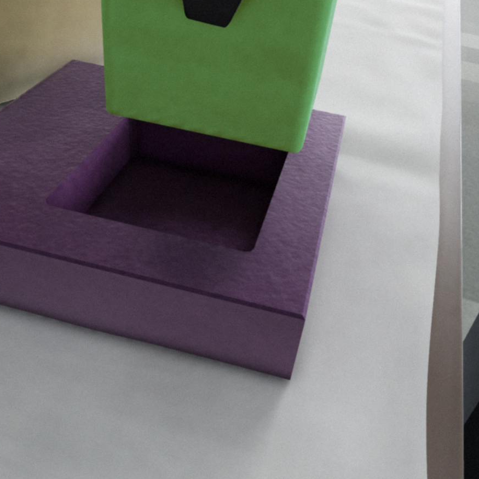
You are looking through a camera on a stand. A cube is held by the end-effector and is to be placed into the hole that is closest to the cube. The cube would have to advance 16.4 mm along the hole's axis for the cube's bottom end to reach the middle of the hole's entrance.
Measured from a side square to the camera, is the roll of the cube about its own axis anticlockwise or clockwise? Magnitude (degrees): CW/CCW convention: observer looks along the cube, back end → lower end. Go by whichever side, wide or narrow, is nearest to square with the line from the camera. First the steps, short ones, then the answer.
Across its lower end, its midline runs from (141, 78) to (310, 114)
Square to the camera, that would run from (136, 85) to (310, 106)
So it's rolled about 11° clockwise
=> Clockwise, 11°
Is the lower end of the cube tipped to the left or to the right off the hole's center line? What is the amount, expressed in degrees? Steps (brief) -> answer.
Lower end at (225, 96)
20 mm back along its center line: (230, 37)
If it were straight, that would be at (229, 38)
The difference has a component of 1.0 px to the right
At about 3.17 px/mm, that's 1.0 / 3.17 = 0.3 mm
Its back end leans asin(0.3 / 20) = 1° that way, so its lower end points to the left
=> Left, 1°
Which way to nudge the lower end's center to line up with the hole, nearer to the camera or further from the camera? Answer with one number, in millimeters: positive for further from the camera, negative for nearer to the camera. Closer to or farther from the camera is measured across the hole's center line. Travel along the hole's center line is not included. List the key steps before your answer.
Lower end at (225, 96), hole at (181, 171)
Gap along the axis ≈ 16.4 mm
Pushed straight in, it lands at (221, 138)
Its miss has a component of 35.3 px further from the camera
Scale that way ≈ 1.55 px/mm
Offset = 35.3 / 1.55 = 22.8 mm
=> -22.8
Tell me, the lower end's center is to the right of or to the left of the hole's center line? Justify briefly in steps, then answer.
Lower end at (225, 96), hole at (181, 171)
Gap along the axis ≈ 16.4 mm
Pushed straight in, it lands at (221, 138)
Its miss has a component of 37.8 px to the right
Scale that way ≈ 2.96 px/mm
Offset = 37.8 / 2.96 = 12.8 mm
=> Right
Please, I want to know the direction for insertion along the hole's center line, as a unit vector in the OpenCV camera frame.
[-0.12, 0.79, 0.60]
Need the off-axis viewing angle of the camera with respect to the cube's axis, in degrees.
65°
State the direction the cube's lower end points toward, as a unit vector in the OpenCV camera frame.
[-0.14, 0.79, 0.59]
